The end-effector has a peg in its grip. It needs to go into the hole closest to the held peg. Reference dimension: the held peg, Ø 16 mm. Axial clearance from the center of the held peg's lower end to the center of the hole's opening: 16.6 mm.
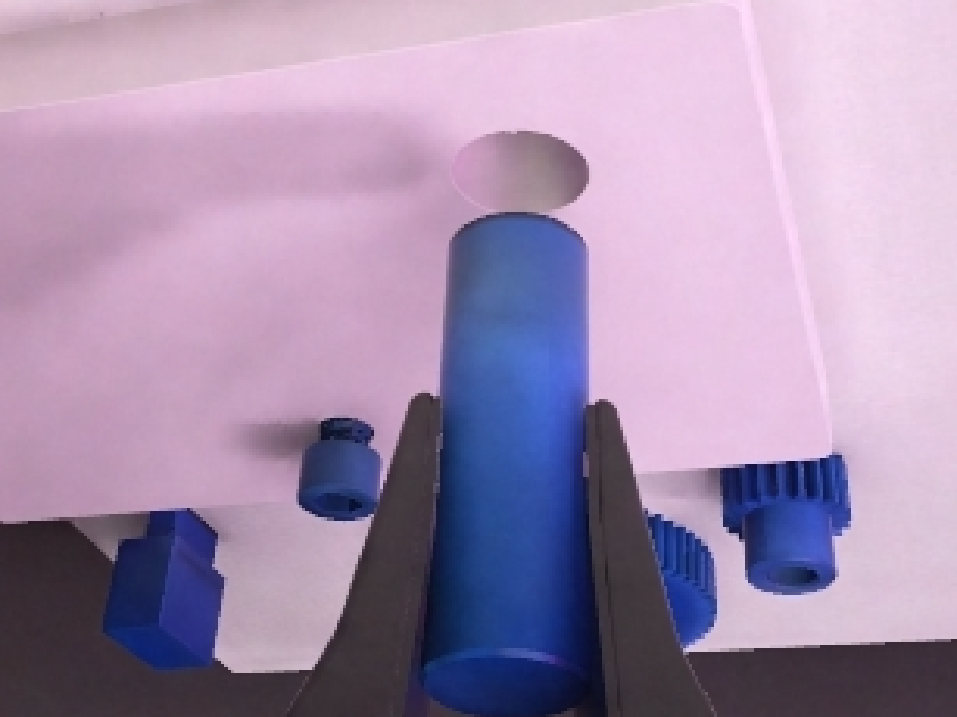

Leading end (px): x=518, y=252
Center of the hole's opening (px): x=520, y=175
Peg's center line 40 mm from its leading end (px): x=508, y=586
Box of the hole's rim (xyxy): [452, 132, 588, 215]
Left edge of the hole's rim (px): x=451, y=172
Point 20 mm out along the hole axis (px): x=514, y=312
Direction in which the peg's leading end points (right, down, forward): [0.05, -0.76, 0.65]
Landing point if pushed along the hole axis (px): x=522, y=138
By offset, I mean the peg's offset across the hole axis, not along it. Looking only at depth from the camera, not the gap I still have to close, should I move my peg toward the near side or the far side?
Toward the far side.
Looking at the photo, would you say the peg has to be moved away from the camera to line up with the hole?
Yes
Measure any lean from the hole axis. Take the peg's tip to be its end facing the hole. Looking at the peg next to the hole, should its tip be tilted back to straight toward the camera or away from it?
Its tip should be tilted back toward the camera.
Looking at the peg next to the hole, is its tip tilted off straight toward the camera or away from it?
Its tip is tilted off away from the camera.
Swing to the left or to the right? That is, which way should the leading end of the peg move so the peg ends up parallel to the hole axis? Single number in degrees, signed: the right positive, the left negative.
1
